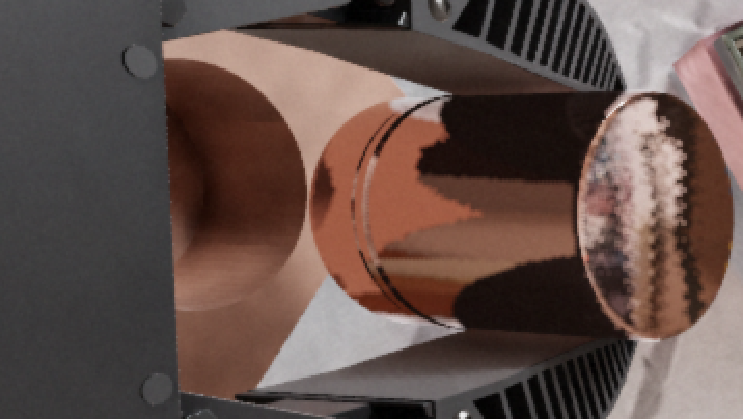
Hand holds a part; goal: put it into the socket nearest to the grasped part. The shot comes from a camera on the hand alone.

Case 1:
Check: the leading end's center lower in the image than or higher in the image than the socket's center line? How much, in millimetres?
Lower, 3.1 mm

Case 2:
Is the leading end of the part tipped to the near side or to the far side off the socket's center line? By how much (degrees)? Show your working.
Leading end at (417, 212)
50 mm back along its center line: (634, 216)
If it were straight, that would be at (664, 222)
The difference has a component of 25.4 px to the near side
At about 2.64 px/mm, that's 25.4 / 2.64 = 9.6 mm
Its back end leans asin(9.6 / 50) = 11° that way, so its leading end points to the far side
So: Far side, 11 degrees

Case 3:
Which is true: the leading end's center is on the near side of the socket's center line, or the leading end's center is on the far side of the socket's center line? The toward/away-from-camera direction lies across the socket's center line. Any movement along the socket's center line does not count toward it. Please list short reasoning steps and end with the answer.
Leading end at (417, 212), socket at (200, 186)
Gap along the axis ≈ 32.0 mm
Pushed straight in, it lands at (270, 206)
Its miss has a component of 69.1 px to the far side
Scale that way ≈ 4.96 px/mm
Offset = 69.1 / 4.96 = 13.9 mm
So: Far side
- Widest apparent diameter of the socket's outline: 259 px
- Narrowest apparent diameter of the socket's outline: 239 px
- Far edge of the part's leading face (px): (506, 214)
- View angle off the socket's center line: 42 degrees
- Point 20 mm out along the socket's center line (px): (299, 190)
